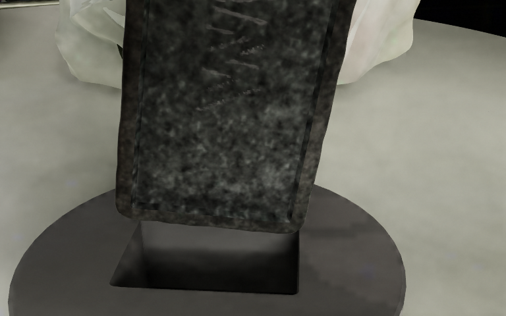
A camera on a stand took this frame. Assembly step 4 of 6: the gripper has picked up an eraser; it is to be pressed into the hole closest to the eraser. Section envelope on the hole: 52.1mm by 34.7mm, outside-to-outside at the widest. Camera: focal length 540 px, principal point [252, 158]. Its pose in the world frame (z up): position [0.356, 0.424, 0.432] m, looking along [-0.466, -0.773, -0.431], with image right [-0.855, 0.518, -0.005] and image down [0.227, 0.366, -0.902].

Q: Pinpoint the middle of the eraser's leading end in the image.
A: [210, 198]
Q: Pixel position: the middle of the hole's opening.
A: [211, 252]
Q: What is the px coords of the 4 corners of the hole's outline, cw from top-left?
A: [140, 218], [299, 224], [299, 295], [106, 286]
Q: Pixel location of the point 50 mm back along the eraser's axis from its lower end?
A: [235, 21]
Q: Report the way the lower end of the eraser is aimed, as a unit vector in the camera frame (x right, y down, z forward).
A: [-0.15, 0.89, 0.43]
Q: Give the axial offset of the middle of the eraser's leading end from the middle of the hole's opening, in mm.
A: 18.5 mm
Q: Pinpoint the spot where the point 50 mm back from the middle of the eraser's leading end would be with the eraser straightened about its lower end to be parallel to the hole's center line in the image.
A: [202, 18]
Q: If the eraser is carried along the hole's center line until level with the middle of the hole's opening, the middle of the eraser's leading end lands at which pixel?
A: [212, 252]
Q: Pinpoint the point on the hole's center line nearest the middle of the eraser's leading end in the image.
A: [208, 198]
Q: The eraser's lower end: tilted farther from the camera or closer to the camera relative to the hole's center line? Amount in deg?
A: farther, 1°
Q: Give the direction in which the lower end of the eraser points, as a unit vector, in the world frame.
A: [0.13, -0.08, -0.99]
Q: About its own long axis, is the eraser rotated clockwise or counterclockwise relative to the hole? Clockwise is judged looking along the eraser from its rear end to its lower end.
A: counterclockwise
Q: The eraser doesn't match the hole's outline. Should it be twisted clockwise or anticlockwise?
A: clockwise
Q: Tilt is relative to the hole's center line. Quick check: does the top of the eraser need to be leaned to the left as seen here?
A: Yes.
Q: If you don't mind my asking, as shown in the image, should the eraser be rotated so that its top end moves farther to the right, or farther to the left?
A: Its top end should move 9° farther to the left.
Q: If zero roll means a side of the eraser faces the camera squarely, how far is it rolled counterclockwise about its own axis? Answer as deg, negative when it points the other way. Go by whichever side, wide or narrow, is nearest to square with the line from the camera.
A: 4
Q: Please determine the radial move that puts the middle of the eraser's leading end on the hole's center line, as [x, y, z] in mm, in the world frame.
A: [0.3, -0.3, 0.0]
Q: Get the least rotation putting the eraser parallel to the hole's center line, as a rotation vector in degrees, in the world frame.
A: [5, 8, 0]
